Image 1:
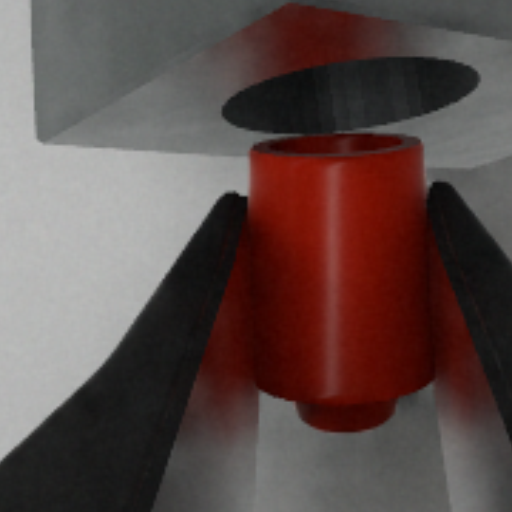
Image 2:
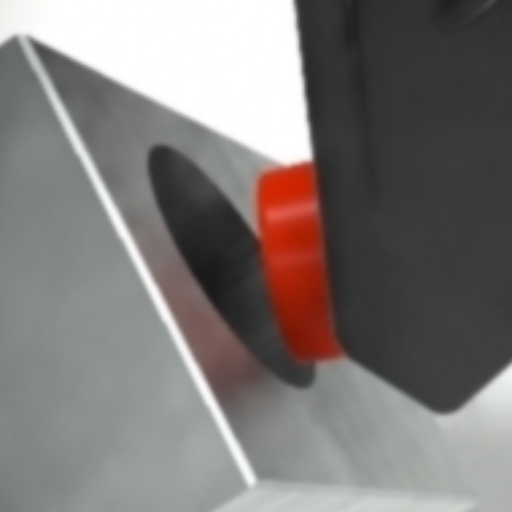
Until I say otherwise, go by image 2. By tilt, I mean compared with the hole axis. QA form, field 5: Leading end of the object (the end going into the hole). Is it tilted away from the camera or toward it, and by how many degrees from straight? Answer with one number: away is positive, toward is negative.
-4°
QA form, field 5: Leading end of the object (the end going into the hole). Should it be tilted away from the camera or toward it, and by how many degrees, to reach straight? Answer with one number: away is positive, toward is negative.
4°
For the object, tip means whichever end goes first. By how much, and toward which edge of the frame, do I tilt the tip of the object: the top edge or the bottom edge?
21° toward the bottom edge
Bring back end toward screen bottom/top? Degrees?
Toward screen top, 21°
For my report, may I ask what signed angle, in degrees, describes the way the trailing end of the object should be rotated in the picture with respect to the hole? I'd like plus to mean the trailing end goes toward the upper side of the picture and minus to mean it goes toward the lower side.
+21°
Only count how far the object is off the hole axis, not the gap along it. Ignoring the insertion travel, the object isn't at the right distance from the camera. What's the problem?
It's too close to the camera.
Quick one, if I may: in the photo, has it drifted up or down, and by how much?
Down, 2.3 mm
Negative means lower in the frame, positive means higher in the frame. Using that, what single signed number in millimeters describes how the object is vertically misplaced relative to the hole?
-2.3 mm
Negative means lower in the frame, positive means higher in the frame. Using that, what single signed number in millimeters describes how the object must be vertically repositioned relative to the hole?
+2.3 mm
